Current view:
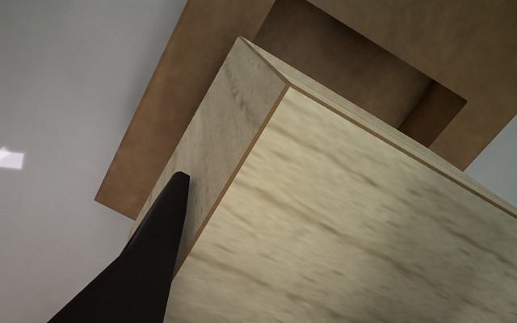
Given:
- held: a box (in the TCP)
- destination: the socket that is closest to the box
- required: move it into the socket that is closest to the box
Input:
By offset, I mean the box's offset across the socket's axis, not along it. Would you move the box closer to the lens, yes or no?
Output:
Yes

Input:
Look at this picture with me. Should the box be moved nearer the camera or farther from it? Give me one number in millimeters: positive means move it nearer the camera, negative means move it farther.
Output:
+10.4 mm

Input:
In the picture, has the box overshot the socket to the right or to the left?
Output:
It has overshot to the left.

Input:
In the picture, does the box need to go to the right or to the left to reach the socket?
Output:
It needs to go to the right.

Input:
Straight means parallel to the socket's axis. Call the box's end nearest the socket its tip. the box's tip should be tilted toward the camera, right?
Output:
yes

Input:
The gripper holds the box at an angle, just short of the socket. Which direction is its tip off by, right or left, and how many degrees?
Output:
Left, 13.1 degrees
